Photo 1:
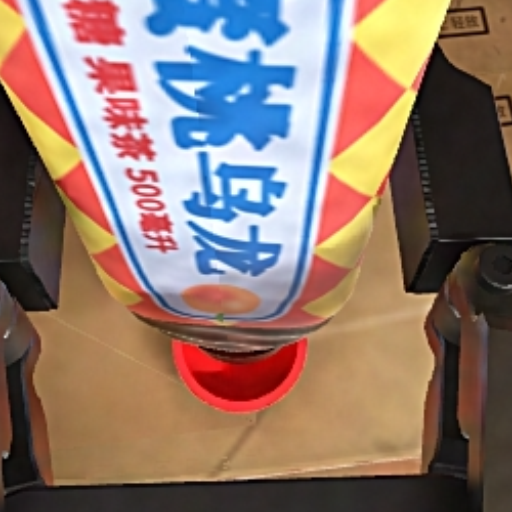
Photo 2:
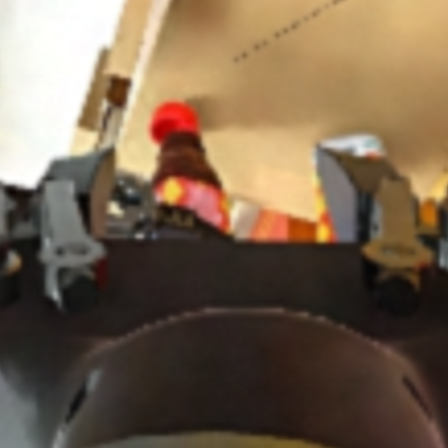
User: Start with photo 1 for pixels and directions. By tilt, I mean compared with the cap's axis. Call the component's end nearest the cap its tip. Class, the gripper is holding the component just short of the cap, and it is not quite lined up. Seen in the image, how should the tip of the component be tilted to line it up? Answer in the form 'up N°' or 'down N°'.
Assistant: up 8.6°
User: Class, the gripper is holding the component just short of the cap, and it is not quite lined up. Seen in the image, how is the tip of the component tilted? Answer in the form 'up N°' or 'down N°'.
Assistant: down 8.6°
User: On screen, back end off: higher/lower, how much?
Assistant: Higher, 8.6°
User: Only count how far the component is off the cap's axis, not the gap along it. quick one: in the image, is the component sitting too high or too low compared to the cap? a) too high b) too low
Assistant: a
